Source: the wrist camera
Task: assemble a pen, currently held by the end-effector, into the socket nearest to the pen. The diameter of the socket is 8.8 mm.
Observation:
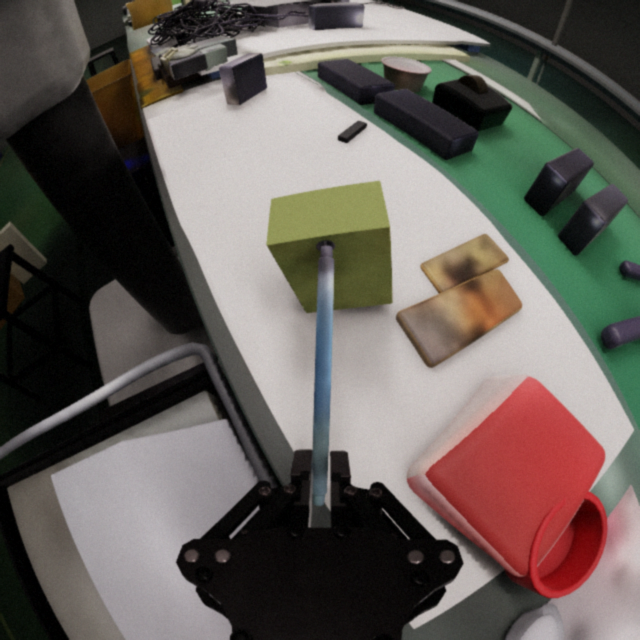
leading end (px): (326, 247)
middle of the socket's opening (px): (325, 246)
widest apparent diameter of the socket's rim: 17 px
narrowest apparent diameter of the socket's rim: 10 px
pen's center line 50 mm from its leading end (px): (323, 346)
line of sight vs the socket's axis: 51 degrees
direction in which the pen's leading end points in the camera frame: [0.03, -0.99, 0.10]
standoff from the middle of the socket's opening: 2.9 mm
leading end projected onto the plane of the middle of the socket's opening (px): (326, 243)
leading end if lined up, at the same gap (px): (325, 250)
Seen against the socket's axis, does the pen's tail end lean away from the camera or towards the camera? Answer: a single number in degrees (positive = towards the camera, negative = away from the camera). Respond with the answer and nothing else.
-19
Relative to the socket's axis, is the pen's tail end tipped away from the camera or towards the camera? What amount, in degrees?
away, 19 degrees
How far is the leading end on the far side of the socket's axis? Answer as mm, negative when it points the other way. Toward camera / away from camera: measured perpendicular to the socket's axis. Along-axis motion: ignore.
-2.7
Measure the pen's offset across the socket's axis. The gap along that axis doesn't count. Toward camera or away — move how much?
2.7 mm away from the camera.
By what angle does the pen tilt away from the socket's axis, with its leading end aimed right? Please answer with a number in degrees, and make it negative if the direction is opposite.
4
